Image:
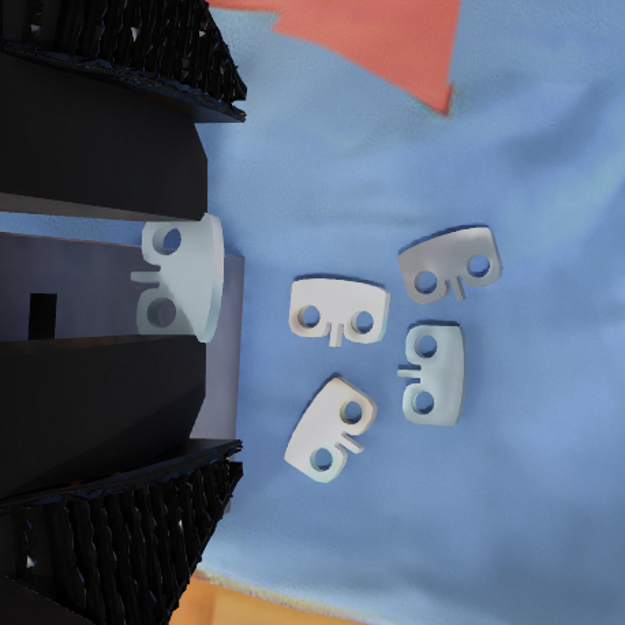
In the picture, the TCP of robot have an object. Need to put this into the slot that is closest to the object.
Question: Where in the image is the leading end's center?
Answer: (136, 277)
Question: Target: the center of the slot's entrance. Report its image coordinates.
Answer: (39, 370)
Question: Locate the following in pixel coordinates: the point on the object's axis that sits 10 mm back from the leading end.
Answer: (203, 277)
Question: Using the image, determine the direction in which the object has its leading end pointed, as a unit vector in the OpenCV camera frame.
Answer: [-0.99, 0.00, 0.16]
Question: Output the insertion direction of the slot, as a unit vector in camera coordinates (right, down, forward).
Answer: [-0.99, -0.03, 0.14]
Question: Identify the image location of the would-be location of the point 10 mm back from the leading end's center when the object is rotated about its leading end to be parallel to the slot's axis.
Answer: (203, 279)
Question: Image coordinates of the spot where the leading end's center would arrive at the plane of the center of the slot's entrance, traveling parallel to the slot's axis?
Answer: (58, 274)
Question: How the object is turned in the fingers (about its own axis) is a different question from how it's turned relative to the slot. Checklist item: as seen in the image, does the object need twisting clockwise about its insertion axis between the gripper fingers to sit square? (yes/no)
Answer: No
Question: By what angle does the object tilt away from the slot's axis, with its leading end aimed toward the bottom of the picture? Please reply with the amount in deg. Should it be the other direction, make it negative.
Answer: 2
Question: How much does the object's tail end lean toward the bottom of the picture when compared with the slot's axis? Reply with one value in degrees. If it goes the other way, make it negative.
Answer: -2
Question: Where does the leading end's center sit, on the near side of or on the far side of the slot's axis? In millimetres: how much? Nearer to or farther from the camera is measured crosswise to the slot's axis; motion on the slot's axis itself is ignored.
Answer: far side, 3.0 mm
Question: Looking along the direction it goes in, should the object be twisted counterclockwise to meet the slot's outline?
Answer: Yes.
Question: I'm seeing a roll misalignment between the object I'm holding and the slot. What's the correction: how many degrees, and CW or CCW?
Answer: 6° CCW
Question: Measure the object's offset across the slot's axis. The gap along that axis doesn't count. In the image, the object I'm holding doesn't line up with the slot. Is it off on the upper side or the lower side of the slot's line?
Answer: upper
